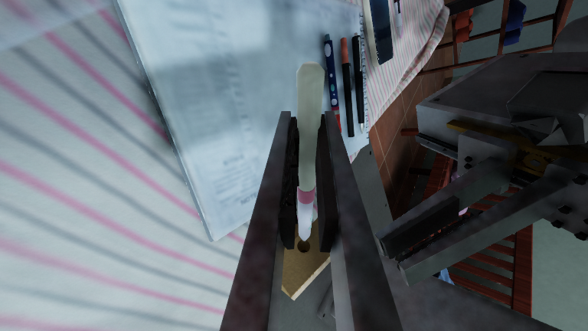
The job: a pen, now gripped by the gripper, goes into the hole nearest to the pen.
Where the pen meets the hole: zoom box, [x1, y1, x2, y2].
[260, 190, 360, 290]
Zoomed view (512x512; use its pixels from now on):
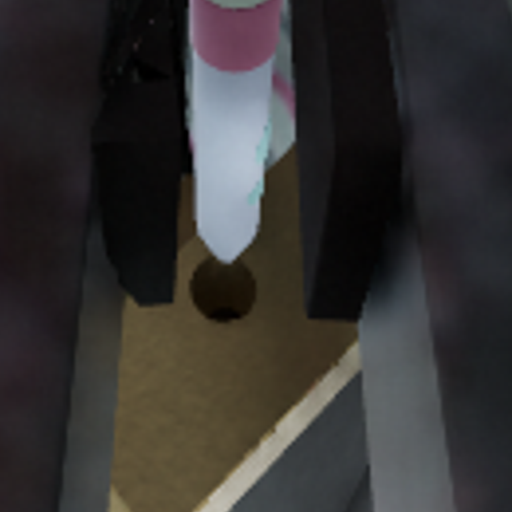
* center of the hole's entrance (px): (223, 288)
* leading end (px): (225, 252)
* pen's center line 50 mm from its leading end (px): (232, 91)
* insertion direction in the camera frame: [0.05, 0.60, 0.80]
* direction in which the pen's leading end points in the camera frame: [0.02, 0.67, 0.75]
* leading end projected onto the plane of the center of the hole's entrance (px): (227, 287)

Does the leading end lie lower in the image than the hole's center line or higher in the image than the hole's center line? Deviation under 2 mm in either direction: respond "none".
none

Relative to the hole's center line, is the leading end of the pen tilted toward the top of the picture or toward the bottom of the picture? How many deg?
down, 5 degrees

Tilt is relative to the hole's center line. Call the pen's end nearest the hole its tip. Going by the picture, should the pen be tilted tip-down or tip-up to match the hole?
tip-up
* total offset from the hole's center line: 0.7 mm
